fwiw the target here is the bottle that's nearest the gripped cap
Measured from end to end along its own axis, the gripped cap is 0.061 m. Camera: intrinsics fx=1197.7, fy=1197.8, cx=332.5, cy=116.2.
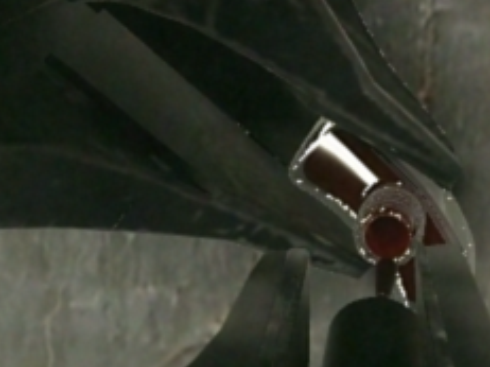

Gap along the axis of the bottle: 1 mm
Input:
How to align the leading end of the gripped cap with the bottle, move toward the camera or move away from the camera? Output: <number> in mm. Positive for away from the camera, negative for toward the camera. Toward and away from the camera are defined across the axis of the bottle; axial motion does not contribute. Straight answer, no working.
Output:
-5
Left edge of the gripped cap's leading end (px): [375, 263]
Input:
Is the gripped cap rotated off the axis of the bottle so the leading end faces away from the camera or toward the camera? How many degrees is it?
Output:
Toward, 11 deg
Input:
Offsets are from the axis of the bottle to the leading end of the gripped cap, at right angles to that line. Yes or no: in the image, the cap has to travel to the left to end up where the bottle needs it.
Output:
Yes
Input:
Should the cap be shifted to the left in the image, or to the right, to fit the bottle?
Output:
It should be shifted to the left.
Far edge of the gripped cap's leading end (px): [385, 275]
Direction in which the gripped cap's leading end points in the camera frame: [0.09, -0.34, 0.94]
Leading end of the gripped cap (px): [387, 265]
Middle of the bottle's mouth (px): [387, 237]
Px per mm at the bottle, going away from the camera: 5.7
